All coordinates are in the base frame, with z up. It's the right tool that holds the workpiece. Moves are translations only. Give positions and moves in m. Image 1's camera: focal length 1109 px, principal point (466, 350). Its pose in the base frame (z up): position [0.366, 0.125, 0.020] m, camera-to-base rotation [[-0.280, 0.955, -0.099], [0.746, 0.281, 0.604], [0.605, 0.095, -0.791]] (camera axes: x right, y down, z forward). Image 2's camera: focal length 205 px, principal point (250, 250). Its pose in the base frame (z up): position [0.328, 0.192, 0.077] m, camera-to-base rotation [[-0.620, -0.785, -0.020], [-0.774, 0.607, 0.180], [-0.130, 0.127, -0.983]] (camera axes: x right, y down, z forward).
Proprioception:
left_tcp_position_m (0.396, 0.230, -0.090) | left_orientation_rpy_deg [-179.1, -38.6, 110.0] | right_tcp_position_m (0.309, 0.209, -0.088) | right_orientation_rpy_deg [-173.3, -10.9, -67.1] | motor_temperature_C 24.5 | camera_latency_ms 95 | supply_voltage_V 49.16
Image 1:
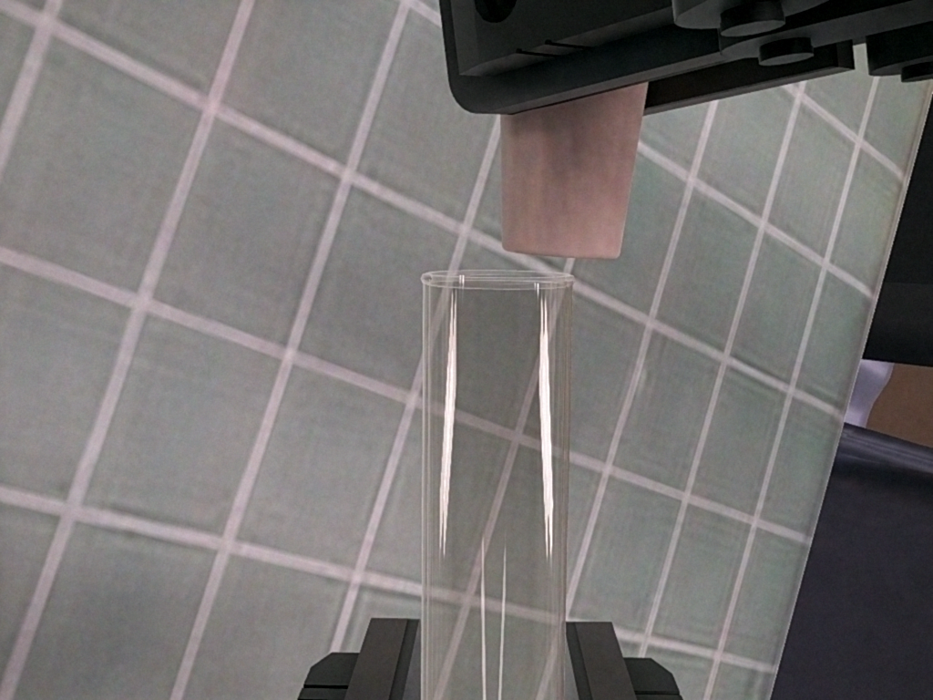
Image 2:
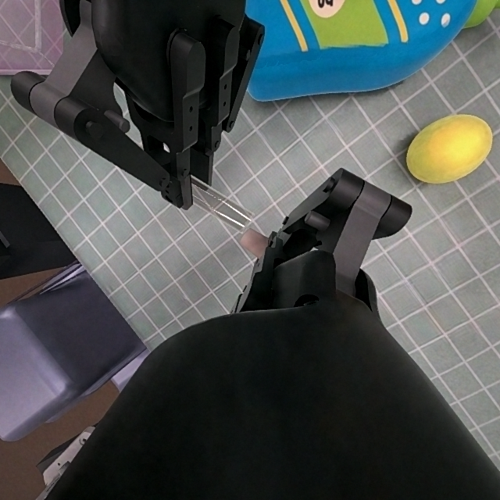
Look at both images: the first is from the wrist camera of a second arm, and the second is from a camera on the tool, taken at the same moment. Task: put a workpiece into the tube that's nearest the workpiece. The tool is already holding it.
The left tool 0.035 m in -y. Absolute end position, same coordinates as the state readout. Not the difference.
(0.396, 0.195, -0.090)
